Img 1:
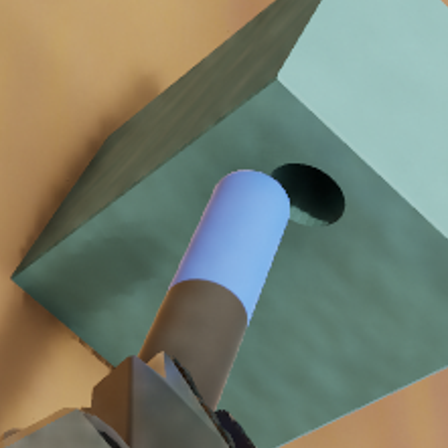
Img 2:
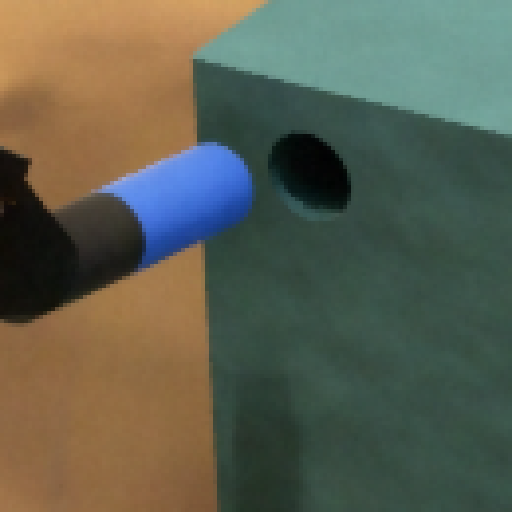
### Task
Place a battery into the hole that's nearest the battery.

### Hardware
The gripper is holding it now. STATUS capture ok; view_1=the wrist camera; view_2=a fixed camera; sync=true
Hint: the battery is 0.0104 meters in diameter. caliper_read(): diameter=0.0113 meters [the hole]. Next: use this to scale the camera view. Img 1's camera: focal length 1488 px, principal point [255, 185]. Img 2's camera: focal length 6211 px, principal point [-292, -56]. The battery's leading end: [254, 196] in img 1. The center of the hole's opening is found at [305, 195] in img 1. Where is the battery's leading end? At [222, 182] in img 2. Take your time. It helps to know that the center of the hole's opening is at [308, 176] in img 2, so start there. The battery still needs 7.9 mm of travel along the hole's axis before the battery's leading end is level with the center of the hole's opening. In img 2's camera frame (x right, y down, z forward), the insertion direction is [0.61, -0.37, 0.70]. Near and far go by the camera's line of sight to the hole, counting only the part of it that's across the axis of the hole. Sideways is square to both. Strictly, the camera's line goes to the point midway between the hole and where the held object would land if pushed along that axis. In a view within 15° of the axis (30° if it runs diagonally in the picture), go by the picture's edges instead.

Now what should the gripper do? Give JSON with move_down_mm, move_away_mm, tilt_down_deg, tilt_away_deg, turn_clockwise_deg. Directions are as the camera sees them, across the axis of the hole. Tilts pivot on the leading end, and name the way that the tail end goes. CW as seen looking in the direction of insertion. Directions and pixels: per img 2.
{"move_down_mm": 5.4, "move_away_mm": -4.3, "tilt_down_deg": 7, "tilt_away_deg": 7, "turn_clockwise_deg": 0}
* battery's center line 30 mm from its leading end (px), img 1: [192, 344]
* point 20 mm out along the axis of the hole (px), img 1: [253, 295]
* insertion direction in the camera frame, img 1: [0.35, -0.63, 0.69]
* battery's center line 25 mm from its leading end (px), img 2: [103, 237]
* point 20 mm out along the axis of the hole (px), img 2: [214, 246]
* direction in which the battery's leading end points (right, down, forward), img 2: [0.60, -0.22, 0.77]
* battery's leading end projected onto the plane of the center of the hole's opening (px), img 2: [259, 155]
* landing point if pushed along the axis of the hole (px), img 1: [275, 159]
